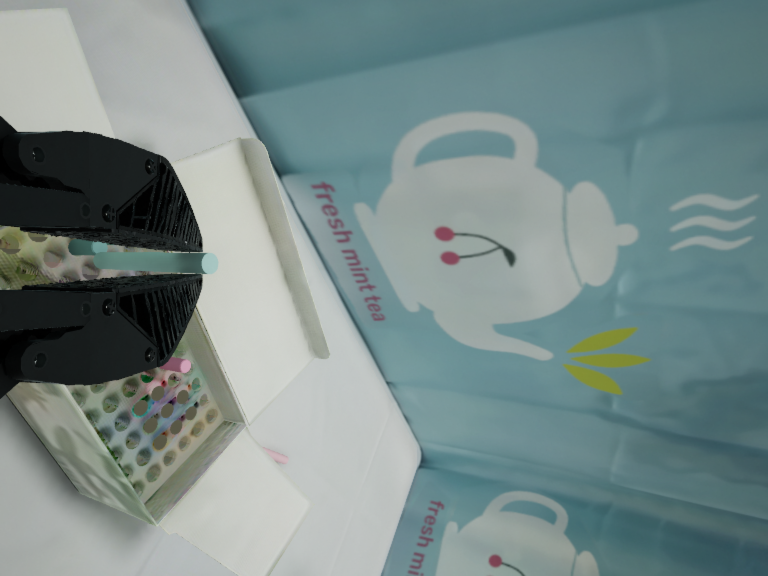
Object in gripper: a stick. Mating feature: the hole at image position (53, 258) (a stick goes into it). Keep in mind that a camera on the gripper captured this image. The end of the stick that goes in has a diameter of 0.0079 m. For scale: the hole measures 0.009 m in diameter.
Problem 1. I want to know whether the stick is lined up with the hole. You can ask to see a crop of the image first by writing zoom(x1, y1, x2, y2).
zoom(30, 230, 160, 360)
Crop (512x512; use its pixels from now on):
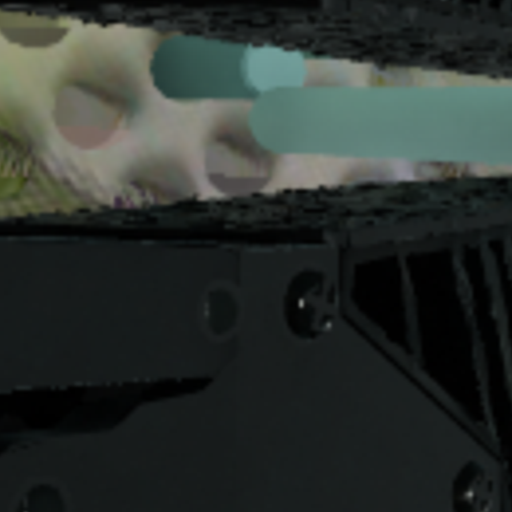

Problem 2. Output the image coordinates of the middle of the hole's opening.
(93, 114)

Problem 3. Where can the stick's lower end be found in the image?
(279, 120)

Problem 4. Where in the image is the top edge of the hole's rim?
(93, 77)

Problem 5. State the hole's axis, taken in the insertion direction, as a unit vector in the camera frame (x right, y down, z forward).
[-0.88, -0.04, 0.47]

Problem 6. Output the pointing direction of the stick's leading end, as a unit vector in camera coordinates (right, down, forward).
[-0.89, -0.04, 0.45]

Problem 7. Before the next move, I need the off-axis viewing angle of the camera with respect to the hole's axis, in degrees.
27 degrees

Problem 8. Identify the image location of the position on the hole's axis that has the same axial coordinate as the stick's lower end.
(216, 117)

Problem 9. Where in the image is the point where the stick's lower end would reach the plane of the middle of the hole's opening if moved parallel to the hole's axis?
(156, 116)

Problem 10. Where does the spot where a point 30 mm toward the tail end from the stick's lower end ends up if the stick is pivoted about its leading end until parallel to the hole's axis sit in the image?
(442, 125)

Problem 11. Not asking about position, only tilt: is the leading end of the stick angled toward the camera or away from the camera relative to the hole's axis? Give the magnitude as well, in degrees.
toward, 1 degree

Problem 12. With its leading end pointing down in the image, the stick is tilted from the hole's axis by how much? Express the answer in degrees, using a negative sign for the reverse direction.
0

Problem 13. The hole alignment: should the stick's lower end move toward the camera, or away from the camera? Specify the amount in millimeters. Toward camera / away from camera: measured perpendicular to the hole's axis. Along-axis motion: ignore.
toward, 7.3 mm

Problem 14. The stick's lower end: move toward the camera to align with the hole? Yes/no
yes
